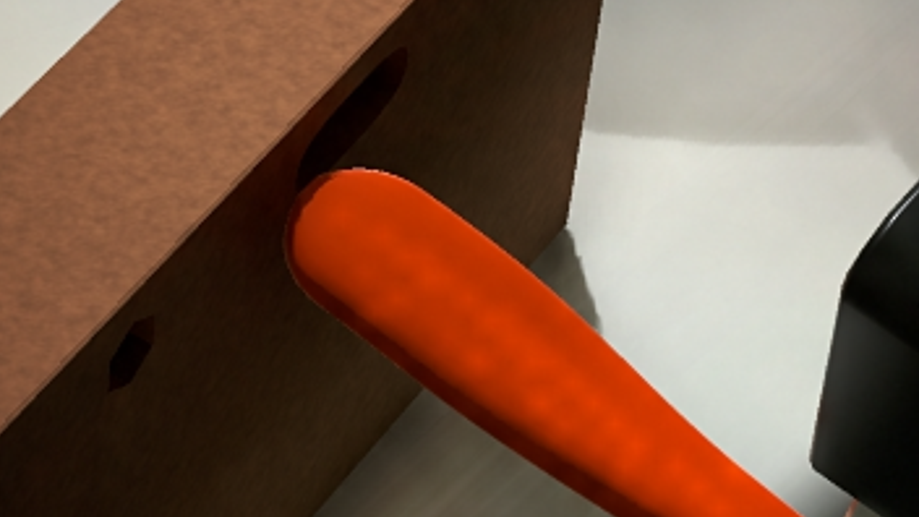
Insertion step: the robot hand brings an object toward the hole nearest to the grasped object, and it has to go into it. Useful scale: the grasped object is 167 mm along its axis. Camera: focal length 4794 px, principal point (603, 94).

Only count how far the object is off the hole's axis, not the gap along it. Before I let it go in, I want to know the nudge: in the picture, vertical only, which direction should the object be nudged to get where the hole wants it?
Up
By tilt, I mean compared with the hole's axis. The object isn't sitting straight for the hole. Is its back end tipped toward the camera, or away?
Away
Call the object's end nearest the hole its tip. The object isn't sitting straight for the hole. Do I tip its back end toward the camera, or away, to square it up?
Toward
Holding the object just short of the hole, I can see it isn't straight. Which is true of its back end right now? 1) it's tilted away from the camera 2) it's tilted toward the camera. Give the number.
1
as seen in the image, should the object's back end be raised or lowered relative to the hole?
it should be raised.
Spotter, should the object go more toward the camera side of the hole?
No
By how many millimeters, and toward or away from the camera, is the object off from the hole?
11 mm toward the camera.
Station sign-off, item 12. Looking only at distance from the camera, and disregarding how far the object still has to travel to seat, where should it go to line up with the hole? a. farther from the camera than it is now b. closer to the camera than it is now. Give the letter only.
a
